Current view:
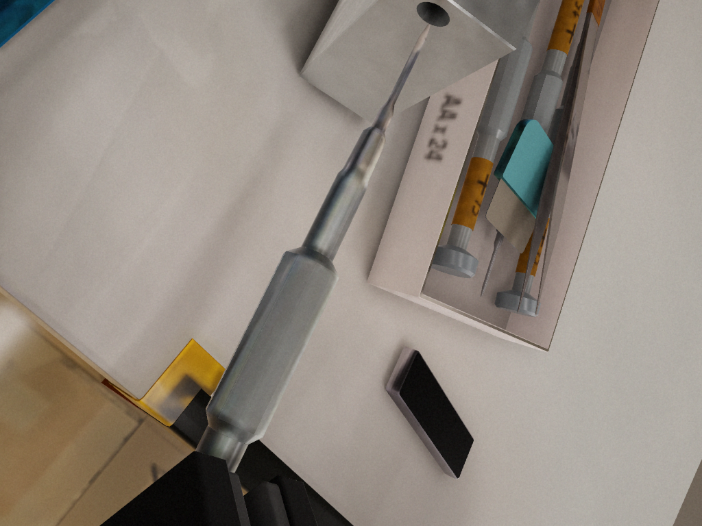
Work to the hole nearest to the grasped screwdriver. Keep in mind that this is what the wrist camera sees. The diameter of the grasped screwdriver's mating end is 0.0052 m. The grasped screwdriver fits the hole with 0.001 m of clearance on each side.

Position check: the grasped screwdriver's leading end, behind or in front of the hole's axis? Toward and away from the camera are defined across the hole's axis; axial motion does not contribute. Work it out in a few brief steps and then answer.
Leading end at (428, 25), hole at (433, 14)
Gap along the axis ≈ 1.4 mm
Pushed straight in, it lands at (431, 19)
Its miss has a component of 5.2 px away from the viewer
Scale that way ≈ 2.84 px/mm
Offset = 5.2 / 2.84 = 1.8 mm
So: behind
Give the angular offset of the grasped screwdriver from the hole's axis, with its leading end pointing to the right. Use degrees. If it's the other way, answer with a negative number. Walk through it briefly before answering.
Leading end at (428, 25)
50 mm back along its center line: (322, 243)
If it were straight, that would be at (320, 242)
The difference has a component of 1.5 px to the right
At about 5.36 px/mm, that's 1.5 / 5.36 = 0.3 mm
Its back end leans asin(0.3 / 50) = 0° that way
So: 0
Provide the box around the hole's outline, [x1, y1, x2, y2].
[416, 1, 449, 26]
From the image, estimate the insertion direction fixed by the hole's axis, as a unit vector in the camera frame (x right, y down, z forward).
[0.43, -0.88, 0.20]
